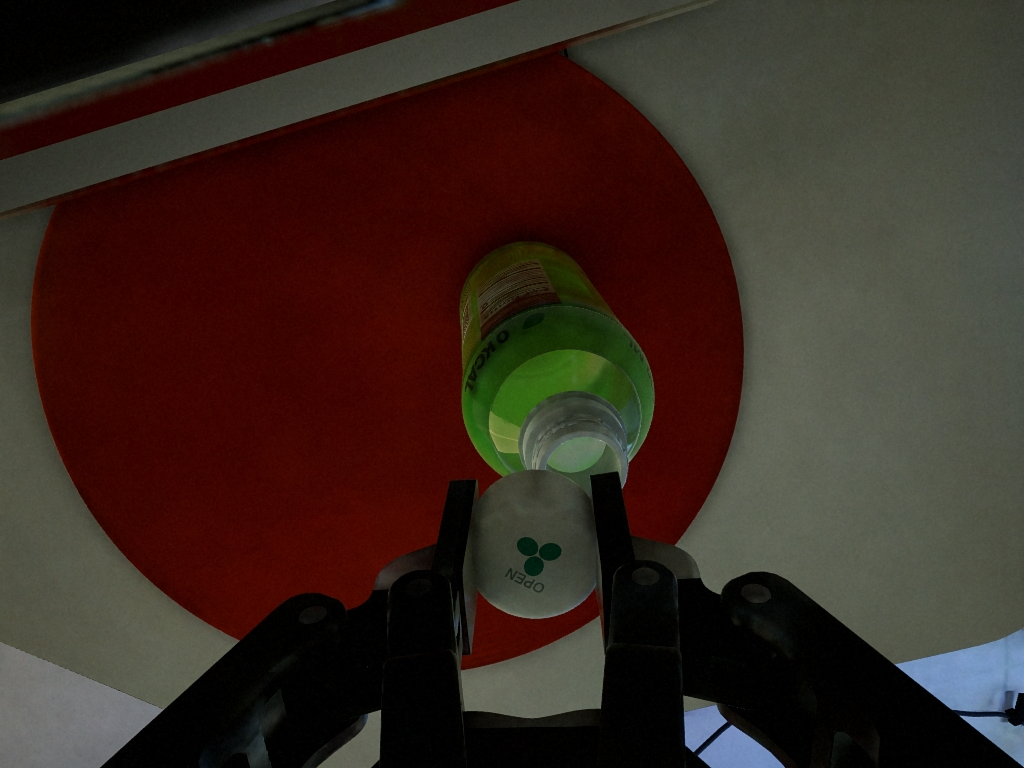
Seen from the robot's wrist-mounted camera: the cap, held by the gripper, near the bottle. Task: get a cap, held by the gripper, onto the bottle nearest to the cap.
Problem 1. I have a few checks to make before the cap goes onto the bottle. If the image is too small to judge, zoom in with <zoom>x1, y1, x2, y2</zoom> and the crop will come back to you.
<zoom>380, 360, 730, 710</zoom>
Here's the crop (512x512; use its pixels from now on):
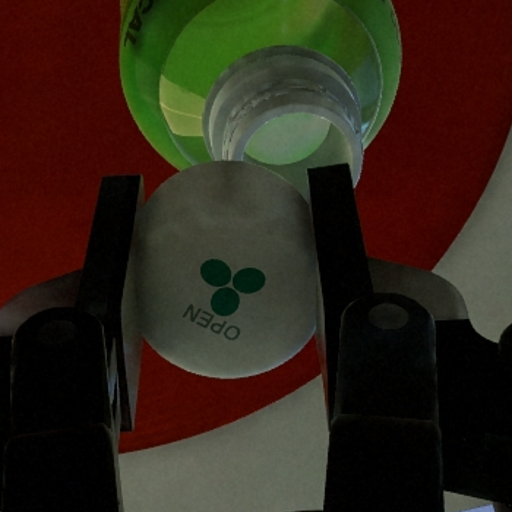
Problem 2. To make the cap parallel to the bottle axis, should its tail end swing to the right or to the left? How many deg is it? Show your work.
Leading end at (226, 241)
10 mm back along its center line: (226, 272)
If it were straight, that would be at (232, 272)
The difference has a component of 5.1 px to the left
At about 6.45 px/mm, that's 5.1 / 6.45 = 0.8 mm
Its tail end leans asin(0.8 / 10) = 5° that way, so its leading end points to the right
So: 5° right
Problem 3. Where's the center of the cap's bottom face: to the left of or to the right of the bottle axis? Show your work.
Leading end at (226, 241), bottle at (296, 164)
Gap along the axis ≈ 27.8 mm
Pushed straight on, it lands at (213, 167)
Its miss has a component of 81.6 px to the left
Scale that way ≈ 5.37 px/mm
Offset = 81.6 / 5.37 = 15.2 mm
So: left
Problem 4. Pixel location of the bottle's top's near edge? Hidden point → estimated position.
(282, 104)
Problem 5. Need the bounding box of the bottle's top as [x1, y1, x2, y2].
[231, 103, 361, 223]
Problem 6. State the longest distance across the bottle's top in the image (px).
134
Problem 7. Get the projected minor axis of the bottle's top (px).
119
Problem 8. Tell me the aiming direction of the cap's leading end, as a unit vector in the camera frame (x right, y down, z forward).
[0.02, -0.31, 0.95]
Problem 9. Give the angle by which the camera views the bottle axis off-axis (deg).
27
